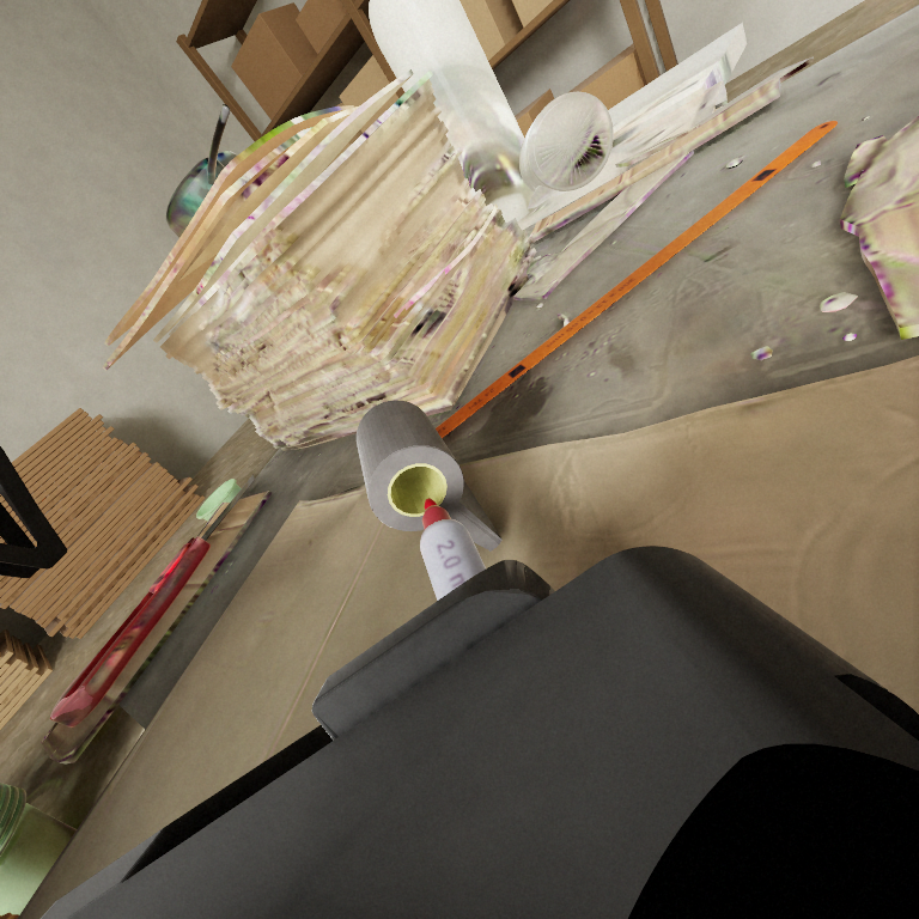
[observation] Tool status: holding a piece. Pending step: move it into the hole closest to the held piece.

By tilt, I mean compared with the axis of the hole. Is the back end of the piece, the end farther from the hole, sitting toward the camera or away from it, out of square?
Away from it

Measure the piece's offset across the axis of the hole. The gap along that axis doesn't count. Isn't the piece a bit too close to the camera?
No
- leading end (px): [428, 500]
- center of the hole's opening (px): [417, 490]
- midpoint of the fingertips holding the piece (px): [482, 645]
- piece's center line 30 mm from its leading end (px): [454, 566]
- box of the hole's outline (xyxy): [390, 466, 443, 514]
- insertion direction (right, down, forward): [-0.28, -0.42, 0.86]
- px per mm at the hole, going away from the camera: 2.5
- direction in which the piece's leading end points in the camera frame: [-0.32, -0.59, 0.74]
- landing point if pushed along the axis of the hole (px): [427, 499]
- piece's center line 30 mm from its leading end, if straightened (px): [451, 551]
